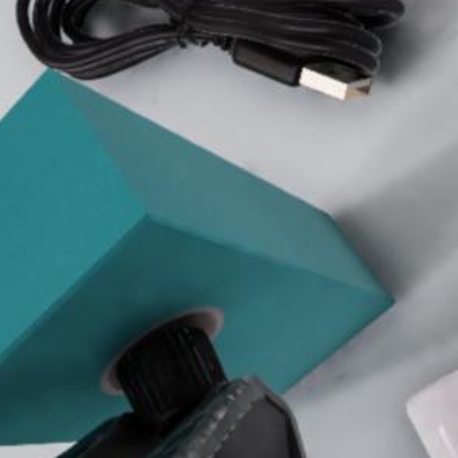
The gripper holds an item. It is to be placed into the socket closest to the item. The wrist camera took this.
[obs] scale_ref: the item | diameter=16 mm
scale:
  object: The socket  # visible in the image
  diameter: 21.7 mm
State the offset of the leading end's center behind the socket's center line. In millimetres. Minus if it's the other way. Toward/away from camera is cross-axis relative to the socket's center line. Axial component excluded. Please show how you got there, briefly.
Leading end at [160, 352], socket at [163, 352]
Gap along the axis ≈ 3.3 mm
Pushed straight in, it lands at [149, 336]
Its miss has a component of 20.4 px toward the viewer
Scale that way ≈ 2.18 px/mm
Offset = 20.4 / 2.18 = 9.4 mm
Answer: -9.4

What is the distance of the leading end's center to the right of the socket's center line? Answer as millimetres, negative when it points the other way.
-0.5

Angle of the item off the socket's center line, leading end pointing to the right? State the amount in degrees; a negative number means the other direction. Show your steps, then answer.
Leading end at [160, 352]
10 mm back along its center line: [186, 406]
If it were straight, that would be at [192, 403]
The difference has a component of 6.9 px to the left
At about 6.42 px/mm, that's 6.9 / 6.42 = 1.1 mm
Its tail end leans asin(1.1 / 10) = 6° that way, so its leading end points to the right
Answer: +6
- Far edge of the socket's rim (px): [174, 369]
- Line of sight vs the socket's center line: 69°
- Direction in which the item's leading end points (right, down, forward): [-0.42, -0.83, 0.37]
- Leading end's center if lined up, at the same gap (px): [173, 367]
